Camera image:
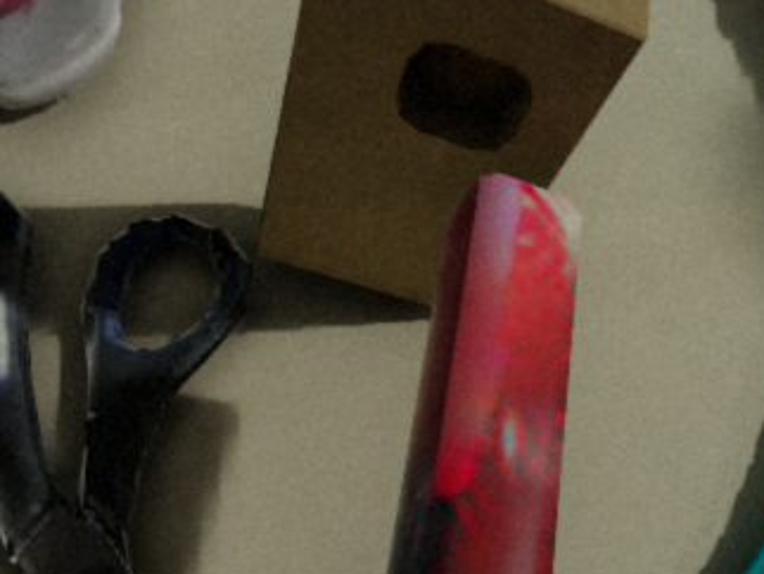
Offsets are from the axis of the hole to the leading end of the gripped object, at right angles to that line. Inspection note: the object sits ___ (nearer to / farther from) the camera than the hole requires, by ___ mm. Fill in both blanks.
Farther from, 5 mm
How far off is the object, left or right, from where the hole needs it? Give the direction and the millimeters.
12 mm right
